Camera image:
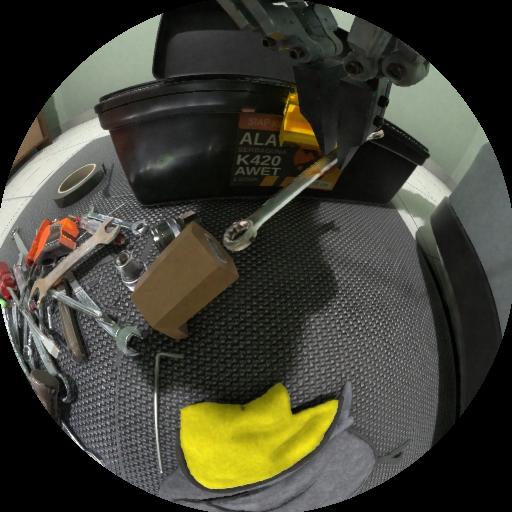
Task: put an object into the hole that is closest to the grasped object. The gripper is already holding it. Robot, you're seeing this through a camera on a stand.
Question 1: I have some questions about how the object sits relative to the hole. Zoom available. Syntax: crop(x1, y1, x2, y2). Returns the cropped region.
crop(190, 150, 350, 310)
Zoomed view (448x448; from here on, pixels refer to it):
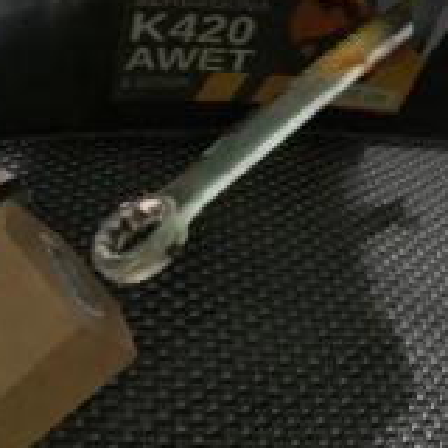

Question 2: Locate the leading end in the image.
(100, 270)

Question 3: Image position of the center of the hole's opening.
(70, 273)

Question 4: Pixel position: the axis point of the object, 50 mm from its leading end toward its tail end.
(322, 85)

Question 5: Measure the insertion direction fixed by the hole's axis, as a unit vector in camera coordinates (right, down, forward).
[-0.76, 0.65, 0.08]

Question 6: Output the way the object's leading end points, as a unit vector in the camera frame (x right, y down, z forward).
[-0.75, 0.66, -0.06]

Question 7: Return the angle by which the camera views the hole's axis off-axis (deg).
77.4°

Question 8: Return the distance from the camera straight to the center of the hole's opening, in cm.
8.1 cm

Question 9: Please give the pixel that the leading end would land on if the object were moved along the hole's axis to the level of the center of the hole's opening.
(80, 287)

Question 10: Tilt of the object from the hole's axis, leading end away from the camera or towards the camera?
Towards

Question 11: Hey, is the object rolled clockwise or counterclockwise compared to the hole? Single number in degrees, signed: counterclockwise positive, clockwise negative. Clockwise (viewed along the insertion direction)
-20.6

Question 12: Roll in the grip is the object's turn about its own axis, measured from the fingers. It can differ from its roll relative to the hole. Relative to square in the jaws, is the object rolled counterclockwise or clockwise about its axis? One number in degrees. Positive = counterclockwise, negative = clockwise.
-30.6
